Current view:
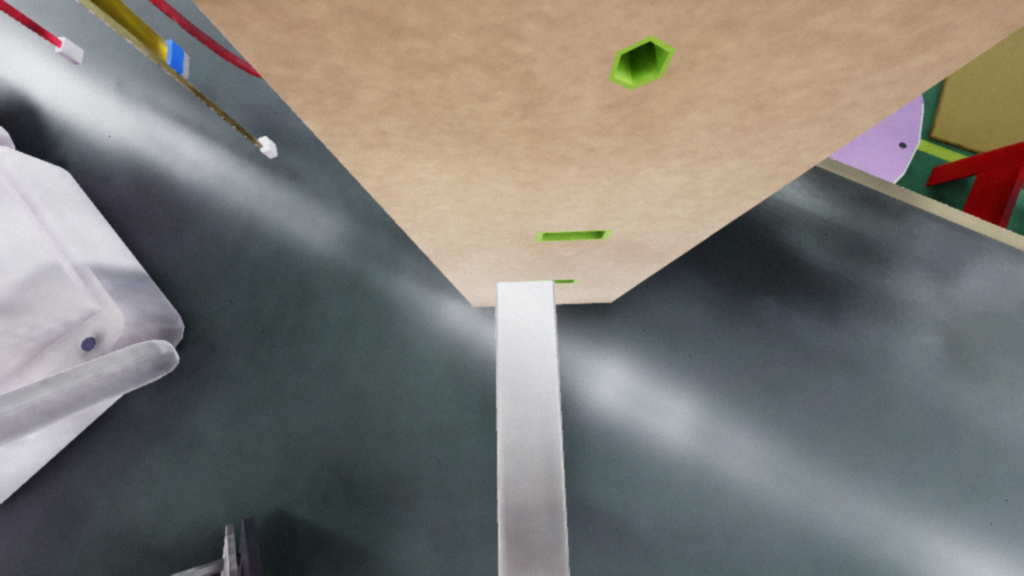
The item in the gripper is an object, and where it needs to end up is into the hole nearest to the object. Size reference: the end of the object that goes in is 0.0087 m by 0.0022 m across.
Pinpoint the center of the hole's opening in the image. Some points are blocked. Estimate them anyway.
(573, 236)

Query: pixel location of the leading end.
(524, 282)

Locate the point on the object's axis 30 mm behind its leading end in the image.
(530, 505)

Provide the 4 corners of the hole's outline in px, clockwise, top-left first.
(543, 233), (606, 230), (601, 238), (541, 241)

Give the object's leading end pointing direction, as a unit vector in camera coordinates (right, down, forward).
[-0.02, -0.99, 0.12]

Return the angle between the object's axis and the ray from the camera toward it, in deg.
82 degrees

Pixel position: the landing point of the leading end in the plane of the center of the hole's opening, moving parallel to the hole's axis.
(522, 223)

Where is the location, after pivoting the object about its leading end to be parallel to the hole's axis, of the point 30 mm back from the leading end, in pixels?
(533, 515)

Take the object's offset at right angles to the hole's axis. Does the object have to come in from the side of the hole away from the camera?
No

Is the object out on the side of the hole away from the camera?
No

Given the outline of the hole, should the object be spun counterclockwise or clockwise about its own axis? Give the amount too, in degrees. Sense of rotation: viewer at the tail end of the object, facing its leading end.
Clockwise, 2 degrees

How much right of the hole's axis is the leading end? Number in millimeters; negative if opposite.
-7.7

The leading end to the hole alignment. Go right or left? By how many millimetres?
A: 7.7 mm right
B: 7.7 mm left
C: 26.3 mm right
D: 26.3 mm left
A

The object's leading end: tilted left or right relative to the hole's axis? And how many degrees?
Right, 1 degree

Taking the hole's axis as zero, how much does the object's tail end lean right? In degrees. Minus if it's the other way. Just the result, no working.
-1

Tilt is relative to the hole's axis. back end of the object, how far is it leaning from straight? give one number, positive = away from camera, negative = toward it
+5°

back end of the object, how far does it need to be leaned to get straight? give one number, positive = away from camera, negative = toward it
-5°
